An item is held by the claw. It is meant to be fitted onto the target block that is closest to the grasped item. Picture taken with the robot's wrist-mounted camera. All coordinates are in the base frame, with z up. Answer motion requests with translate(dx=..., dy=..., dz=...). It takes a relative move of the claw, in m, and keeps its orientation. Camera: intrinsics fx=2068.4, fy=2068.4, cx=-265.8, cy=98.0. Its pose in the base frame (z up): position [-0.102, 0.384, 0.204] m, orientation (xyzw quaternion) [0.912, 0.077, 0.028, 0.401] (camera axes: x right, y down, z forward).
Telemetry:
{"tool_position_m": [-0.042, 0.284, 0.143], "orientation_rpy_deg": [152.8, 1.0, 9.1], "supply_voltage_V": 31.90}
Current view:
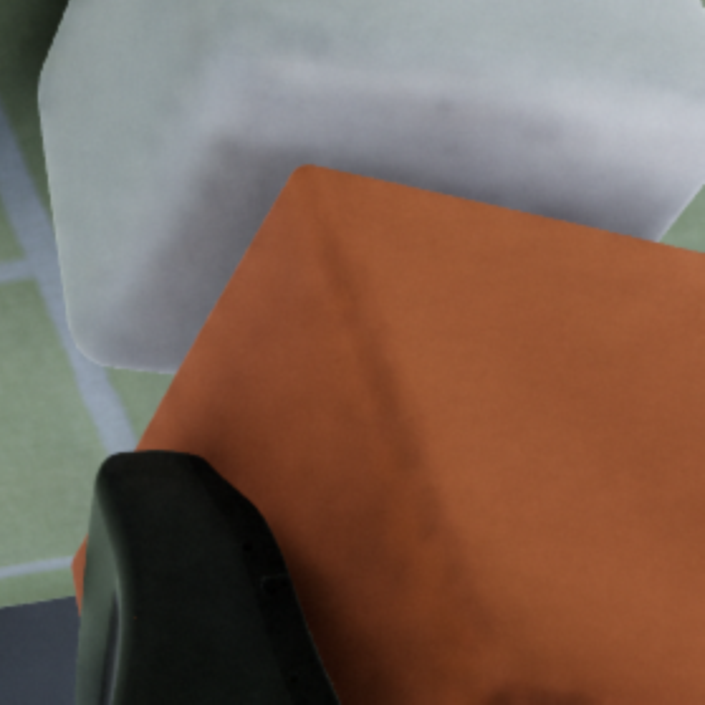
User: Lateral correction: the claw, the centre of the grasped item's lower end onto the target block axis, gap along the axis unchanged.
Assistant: translate(dx=-0.002, dy=0.004, dz=0.000)
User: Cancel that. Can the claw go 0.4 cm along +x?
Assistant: translate(dx=0.004, dy=0.000, dz=0.000)
